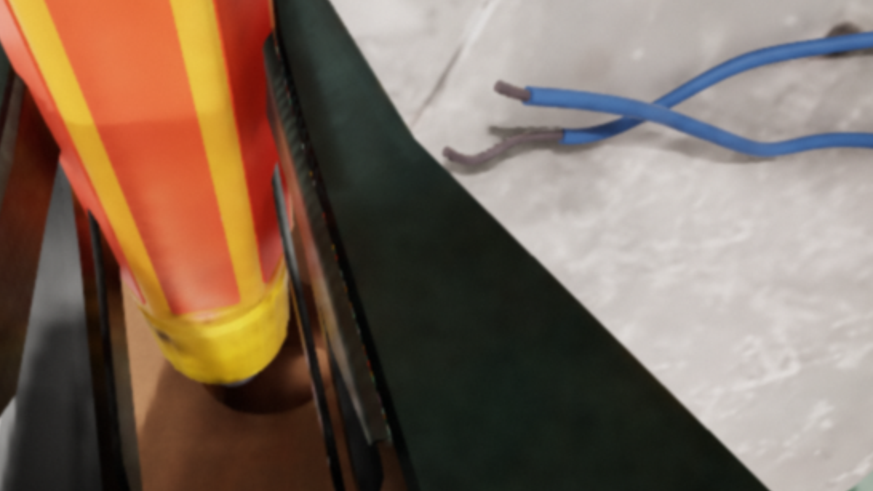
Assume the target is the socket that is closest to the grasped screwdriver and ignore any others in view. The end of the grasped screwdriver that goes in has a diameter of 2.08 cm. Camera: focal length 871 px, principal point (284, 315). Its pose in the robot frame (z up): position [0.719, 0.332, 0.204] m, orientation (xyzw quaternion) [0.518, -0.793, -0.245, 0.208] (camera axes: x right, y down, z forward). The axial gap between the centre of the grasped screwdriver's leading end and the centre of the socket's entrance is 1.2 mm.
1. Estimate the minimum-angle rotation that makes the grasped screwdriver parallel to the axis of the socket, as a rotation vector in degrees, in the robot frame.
[1, 9, 4]
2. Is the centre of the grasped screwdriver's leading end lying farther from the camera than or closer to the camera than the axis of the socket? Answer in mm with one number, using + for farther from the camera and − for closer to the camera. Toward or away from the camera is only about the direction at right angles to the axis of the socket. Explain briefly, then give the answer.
Leading end at (233, 359), socket at (271, 343)
Gap along the axis ≈ 1.2 mm
Pushed straight in, it lands at (235, 363)
Its miss has a component of 6.2 px closer to the camera
Scale that way ≈ 4.92 px/mm
Offset = 6.2 / 4.92 = 1.3 mm
=> -1.3
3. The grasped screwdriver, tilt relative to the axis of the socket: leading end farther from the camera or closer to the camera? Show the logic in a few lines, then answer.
If it were straight, the grasped screwdriver would be seen about 34° from end-on
It's seen about 24° from end-on
Its tail end leans 34 - 24 = 10° closer to the camera, so its leading end points farther from the camera
=> Farther
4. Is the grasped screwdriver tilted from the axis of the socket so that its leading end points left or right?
Left
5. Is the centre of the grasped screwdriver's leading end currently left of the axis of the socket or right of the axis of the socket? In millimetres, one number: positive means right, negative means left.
-6.8
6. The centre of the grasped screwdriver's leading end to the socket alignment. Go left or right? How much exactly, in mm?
6.8 mm right
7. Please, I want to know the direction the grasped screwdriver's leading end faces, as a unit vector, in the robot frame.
[-0.87, 0.25, -0.44]
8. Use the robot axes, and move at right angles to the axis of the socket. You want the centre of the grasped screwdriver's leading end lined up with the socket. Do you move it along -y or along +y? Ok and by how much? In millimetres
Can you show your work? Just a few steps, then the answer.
Move right ≈ 6.8 mm, along [-0.14, -0.98, -0.17]
Move farther from the camera ≈ 1.3 mm, along [0.31, 0.12, -0.94]
y: 6.8 × -0.98 + 1.3 × 0.12 = -6.5 mm
=> 6.5 mm -y
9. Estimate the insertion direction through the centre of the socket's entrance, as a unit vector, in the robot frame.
[-0.94, 0.19, -0.29]
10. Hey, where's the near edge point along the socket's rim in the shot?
(295, 409)
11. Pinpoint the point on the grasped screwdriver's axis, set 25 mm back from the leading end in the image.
(212, 289)
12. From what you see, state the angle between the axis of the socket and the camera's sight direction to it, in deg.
34
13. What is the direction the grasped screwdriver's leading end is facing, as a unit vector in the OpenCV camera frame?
[0.07, 0.44, 0.89]
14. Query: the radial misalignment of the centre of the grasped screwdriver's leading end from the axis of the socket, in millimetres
6.9
